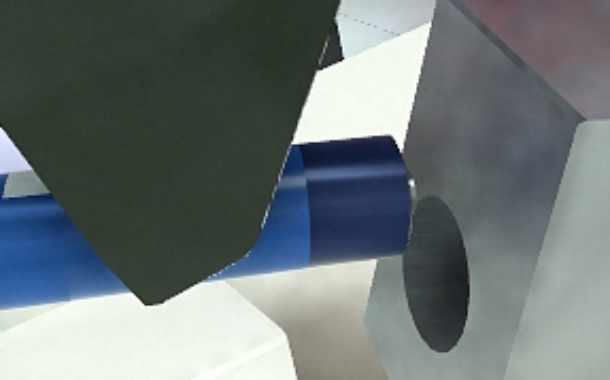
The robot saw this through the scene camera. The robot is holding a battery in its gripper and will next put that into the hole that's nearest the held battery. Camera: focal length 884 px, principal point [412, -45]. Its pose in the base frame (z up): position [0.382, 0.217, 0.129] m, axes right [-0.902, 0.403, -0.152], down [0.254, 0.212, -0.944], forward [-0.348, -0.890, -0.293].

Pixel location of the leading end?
[410, 192]
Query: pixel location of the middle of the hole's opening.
[433, 272]
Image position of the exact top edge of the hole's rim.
[427, 194]
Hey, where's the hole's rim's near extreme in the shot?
[469, 272]
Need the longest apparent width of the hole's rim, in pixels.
159 px
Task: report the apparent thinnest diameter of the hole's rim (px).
66 px
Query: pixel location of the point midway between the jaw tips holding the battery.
[253, 192]
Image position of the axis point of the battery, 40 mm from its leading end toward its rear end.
[55, 234]
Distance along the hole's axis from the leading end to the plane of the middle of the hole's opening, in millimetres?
3 mm
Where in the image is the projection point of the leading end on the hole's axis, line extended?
[413, 274]
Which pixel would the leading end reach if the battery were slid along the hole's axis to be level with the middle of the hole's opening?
[430, 191]
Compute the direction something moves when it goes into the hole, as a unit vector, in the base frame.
[-0.95, 0.00, -0.32]
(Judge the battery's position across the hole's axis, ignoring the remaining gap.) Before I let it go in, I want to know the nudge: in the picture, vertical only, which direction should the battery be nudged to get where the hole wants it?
Down
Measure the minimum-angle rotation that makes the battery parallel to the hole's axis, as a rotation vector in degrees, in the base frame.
[-3, -8, 8]
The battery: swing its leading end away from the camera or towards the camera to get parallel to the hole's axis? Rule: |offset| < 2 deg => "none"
away
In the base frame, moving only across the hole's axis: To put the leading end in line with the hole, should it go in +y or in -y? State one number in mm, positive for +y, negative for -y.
+4
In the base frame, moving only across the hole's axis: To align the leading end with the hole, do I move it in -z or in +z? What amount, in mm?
-z, 8 mm
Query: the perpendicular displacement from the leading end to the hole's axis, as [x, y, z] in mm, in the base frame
[2.7, 4.0, -8.0]
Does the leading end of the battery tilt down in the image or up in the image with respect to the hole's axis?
up
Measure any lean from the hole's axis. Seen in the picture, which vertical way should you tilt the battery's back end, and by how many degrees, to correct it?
Up, 3°
